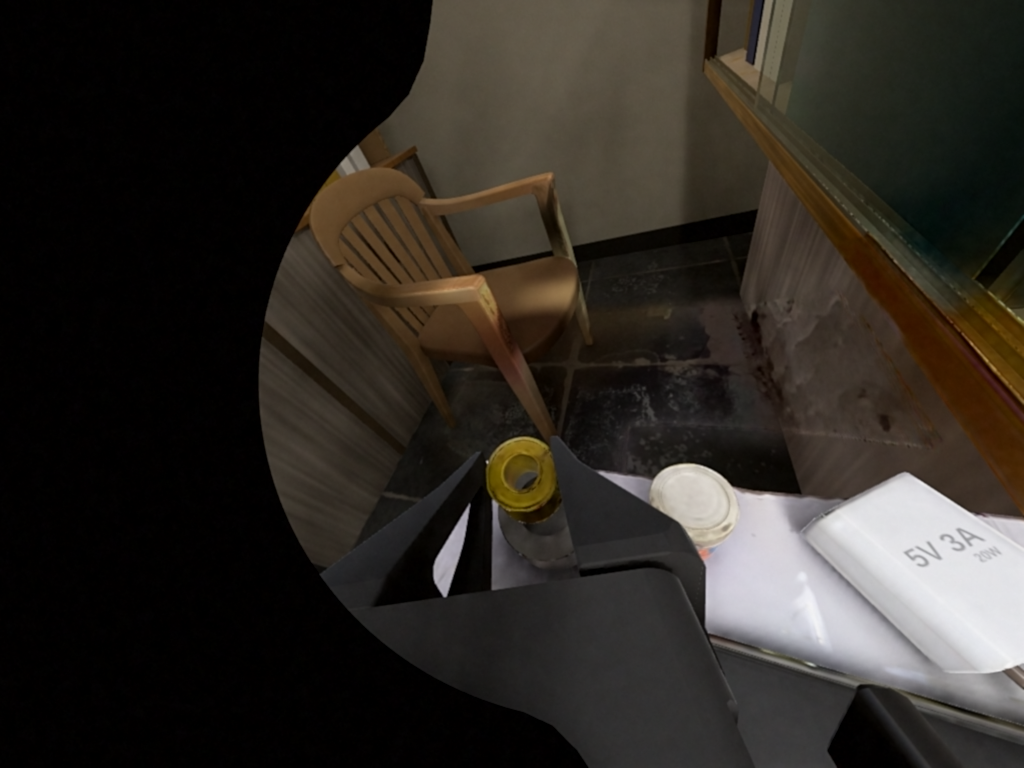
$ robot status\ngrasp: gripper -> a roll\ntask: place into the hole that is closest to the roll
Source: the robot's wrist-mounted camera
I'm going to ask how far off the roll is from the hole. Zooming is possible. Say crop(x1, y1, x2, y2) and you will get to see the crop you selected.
crop(450, 420, 600, 570)
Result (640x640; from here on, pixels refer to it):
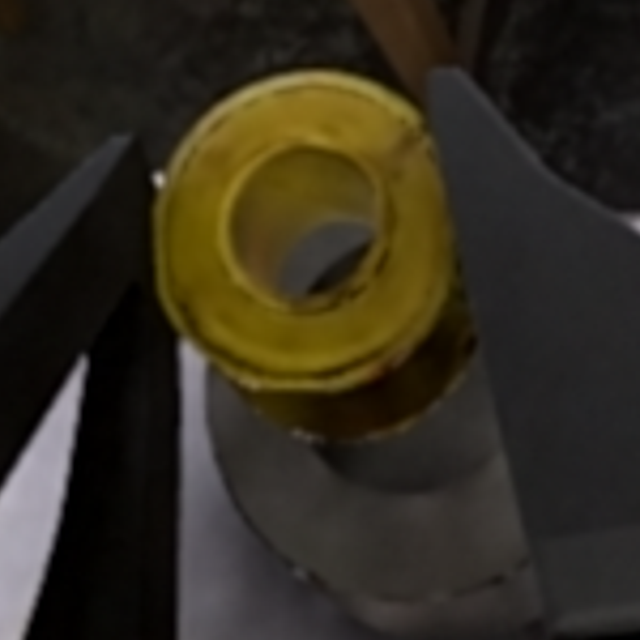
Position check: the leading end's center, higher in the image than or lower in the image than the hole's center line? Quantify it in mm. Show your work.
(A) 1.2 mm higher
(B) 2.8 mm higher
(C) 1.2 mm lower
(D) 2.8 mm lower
Leading end at (343, 286), hole at (406, 355)
Gap along the axis ≈ 27.1 mm
Pushed straight in, it lands at (404, 378)
Its miss has a component of 22.6 px toward the bottom of the picture
Scale that way ≈ 8.11 px/mm
Offset = 22.6 / 8.11 = 2.8 mm
Answer: D
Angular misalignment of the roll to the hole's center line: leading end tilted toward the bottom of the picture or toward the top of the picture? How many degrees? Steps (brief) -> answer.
Leading end at (343, 286)
20 mm back along its center line: (300, 221)
If it were straight, that would be at (285, 200)
The difference has a component of 22.3 px toward the bottom of the picture
At about 9.42 px/mm, that's 22.3 / 9.42 = 2.4 mm
Its top leans asin(2.4 / 20) = 7° that way, so its leading end points toward the top of the picture
Answer: up, 7°
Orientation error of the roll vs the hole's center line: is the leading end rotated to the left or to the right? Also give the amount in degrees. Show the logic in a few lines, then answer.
Leading end at (343, 286)
20 mm back along its center line: (300, 221)
If it were straight, that would be at (285, 200)
The difference has a component of 14.2 px to the right
At about 9.89 px/mm, that's 14.2 / 9.89 = 1.4 mm
Its top leans asin(1.4 / 20) = 4° that way, so its leading end points to the left
Answer: left, 4°
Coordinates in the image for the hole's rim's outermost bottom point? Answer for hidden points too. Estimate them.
(416, 495)
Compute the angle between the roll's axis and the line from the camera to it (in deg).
21°
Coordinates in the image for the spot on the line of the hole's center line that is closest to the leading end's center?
(345, 261)
